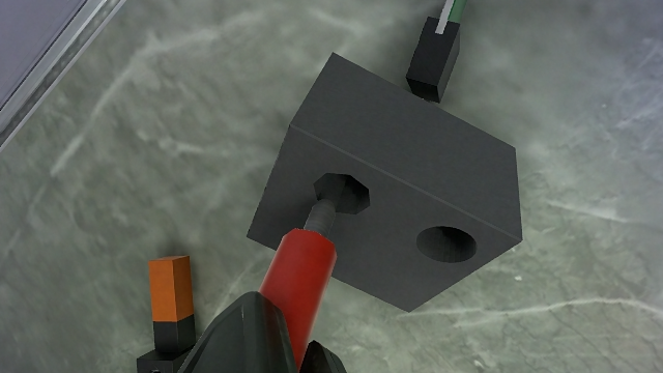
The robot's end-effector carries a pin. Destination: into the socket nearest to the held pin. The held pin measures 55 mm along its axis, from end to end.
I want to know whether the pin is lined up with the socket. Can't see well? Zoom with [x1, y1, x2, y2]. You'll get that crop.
[170, 123, 420, 373]
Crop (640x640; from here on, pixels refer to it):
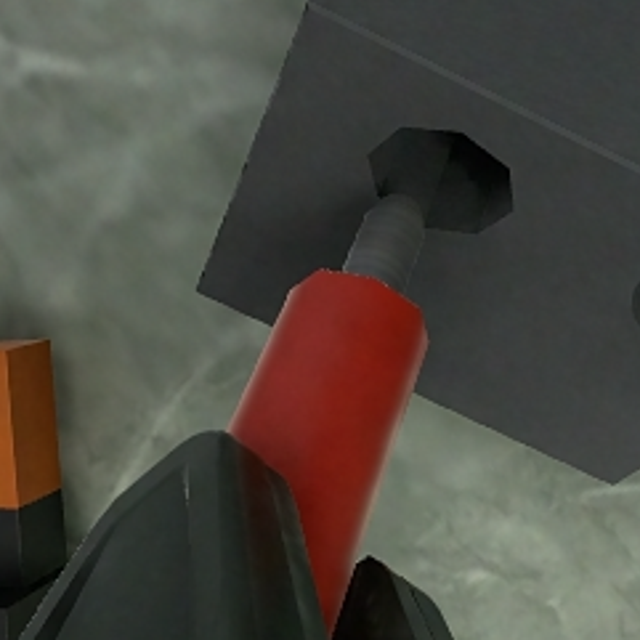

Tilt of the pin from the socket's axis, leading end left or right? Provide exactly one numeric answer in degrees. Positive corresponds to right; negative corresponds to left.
0.2

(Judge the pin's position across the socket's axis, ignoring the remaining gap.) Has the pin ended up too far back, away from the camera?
Yes

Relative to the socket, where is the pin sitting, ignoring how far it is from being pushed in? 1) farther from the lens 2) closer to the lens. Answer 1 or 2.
1

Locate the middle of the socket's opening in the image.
(440, 182)

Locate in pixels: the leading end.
(403, 204)

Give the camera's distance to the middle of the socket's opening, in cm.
9.3 cm

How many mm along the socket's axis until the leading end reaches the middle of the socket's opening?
2 mm

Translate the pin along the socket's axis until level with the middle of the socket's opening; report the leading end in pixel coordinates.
(409, 189)
